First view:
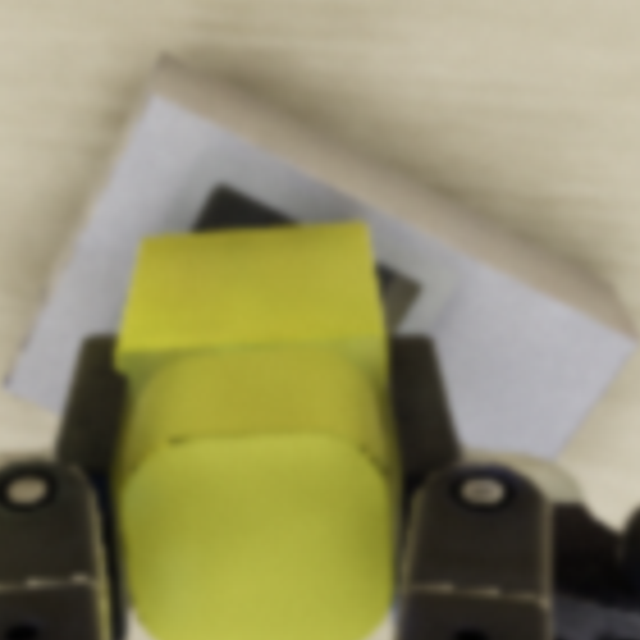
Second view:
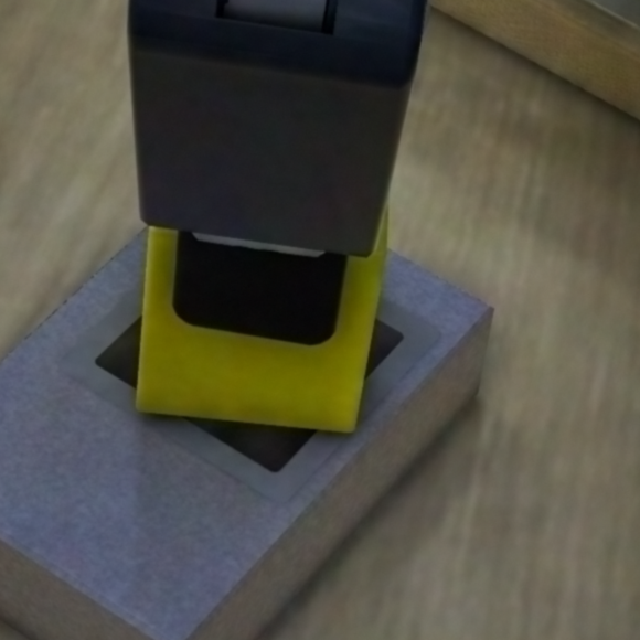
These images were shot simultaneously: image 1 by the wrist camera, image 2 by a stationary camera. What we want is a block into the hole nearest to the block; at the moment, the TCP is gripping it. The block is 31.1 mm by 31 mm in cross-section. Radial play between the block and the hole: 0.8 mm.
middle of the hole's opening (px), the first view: (267, 329)
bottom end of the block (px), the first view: (261, 333)
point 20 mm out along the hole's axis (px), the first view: (266, 394)
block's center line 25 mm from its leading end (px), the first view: (260, 412)
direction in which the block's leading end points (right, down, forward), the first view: [0.01, -0.44, 0.90]
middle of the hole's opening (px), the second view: (250, 348)
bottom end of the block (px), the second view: (252, 338)
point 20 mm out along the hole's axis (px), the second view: (258, 255)
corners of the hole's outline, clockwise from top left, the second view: (92, 362), (227, 232), (406, 335), (276, 474)
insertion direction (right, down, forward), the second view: [-0.07, 0.66, 0.75]
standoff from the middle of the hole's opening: 1.5 mm
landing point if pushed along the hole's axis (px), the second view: (251, 345)
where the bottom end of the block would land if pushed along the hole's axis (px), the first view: (261, 328)
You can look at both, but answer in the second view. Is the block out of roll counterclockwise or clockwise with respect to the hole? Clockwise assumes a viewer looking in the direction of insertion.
counterclockwise
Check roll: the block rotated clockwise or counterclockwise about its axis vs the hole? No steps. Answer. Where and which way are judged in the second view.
counterclockwise
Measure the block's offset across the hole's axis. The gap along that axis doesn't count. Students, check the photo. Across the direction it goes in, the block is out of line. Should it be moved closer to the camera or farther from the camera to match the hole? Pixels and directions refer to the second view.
Closer
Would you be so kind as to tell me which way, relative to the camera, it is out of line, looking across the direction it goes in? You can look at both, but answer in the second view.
Away from the camera
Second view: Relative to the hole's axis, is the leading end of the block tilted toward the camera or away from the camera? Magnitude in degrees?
0°
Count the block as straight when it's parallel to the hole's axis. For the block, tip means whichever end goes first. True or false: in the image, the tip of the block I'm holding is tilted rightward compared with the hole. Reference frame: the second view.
False
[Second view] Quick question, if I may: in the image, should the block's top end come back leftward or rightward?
It should come back 2° leftward.
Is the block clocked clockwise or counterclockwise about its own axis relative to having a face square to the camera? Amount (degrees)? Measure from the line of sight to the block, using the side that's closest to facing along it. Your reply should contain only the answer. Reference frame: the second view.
2° counterclockwise
